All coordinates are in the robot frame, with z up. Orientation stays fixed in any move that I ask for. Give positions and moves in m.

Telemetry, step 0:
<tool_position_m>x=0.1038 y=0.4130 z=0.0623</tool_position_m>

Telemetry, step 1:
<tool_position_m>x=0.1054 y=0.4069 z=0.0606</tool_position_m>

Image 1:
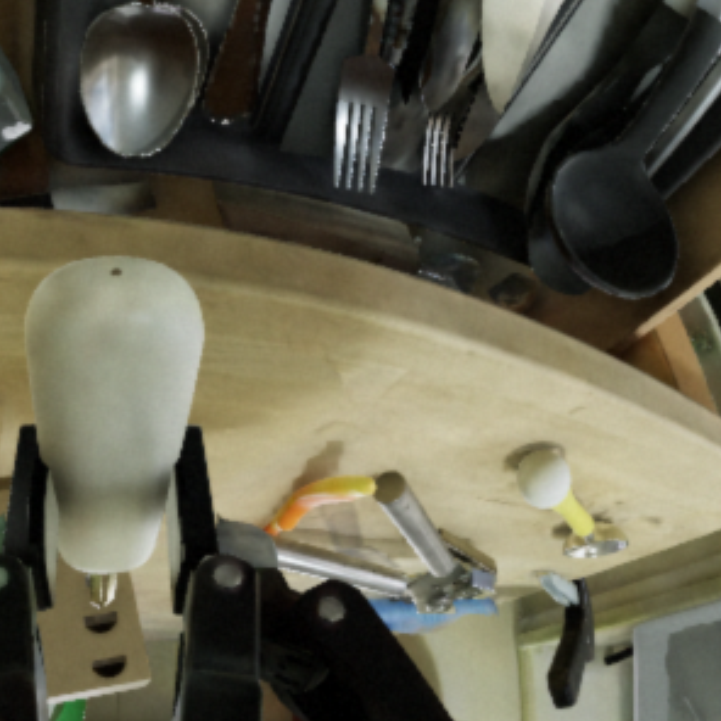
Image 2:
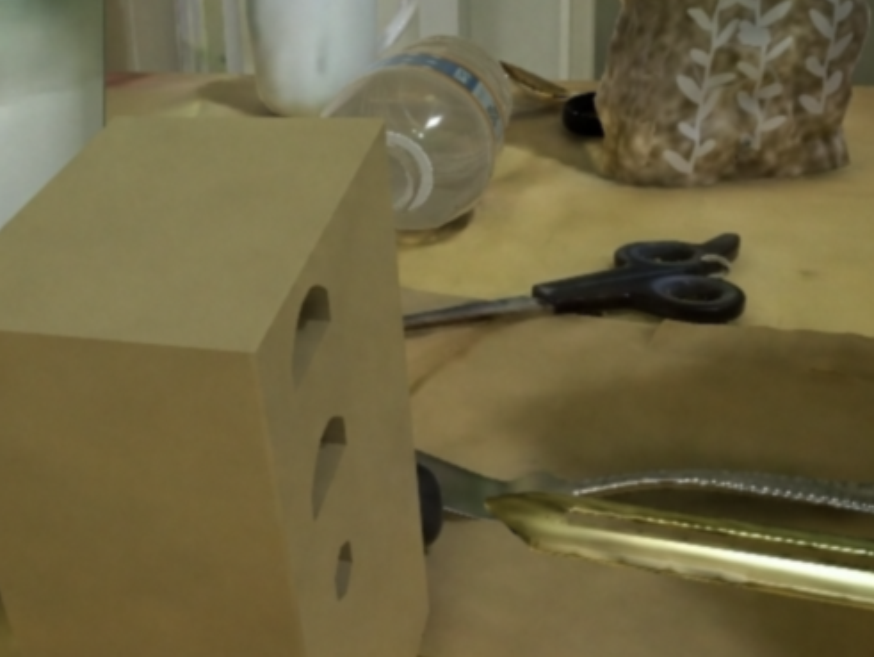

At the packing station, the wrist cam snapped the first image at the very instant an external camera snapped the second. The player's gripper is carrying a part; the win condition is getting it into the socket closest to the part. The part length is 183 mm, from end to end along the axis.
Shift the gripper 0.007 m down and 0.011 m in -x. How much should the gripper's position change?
x=-0.0110 y=0.0000 z=-0.0070
